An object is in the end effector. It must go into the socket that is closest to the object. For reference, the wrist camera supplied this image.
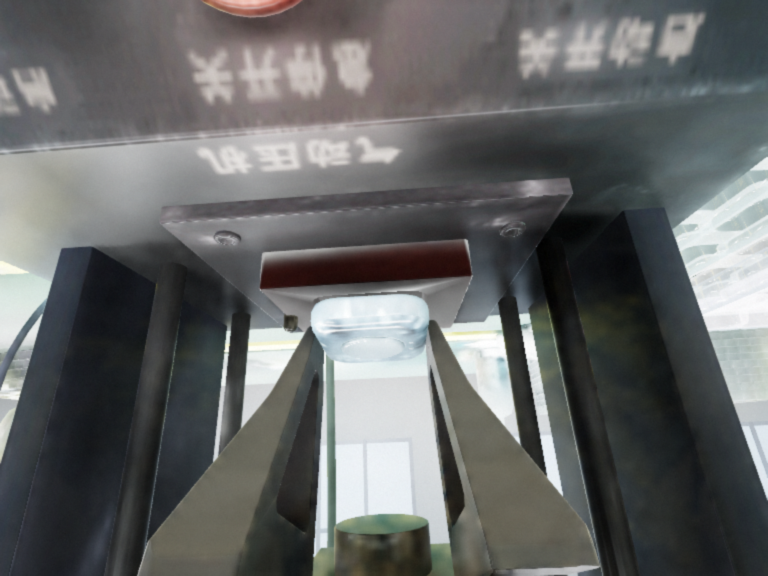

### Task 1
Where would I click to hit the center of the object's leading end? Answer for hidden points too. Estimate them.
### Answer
[372, 320]

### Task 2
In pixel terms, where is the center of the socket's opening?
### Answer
[373, 312]

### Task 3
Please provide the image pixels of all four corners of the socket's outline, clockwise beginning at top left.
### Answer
[308, 297], [427, 289], [423, 324], [332, 329]

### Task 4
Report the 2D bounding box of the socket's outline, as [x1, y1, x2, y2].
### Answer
[308, 289, 427, 329]

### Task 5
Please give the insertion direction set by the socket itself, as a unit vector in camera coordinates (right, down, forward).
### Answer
[-0.04, -0.93, 0.35]

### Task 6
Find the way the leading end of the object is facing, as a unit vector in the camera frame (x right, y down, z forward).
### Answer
[-0.04, -0.89, 0.46]

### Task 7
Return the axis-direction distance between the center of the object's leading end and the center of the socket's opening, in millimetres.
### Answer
14

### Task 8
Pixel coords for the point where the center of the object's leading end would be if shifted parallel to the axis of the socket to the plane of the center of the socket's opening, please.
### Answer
[371, 286]

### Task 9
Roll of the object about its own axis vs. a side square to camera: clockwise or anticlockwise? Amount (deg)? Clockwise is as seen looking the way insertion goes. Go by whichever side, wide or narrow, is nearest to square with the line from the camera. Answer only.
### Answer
4° anticlockwise

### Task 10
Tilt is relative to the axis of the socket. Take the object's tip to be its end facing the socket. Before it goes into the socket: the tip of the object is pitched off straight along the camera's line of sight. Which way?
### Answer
Away from the lens

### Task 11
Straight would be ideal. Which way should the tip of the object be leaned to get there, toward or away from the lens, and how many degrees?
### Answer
Toward the lens, 7°

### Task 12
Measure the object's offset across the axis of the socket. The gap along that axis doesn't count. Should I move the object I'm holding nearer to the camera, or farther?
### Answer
I should move it farther.

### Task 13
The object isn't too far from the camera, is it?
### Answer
No, it isn't.
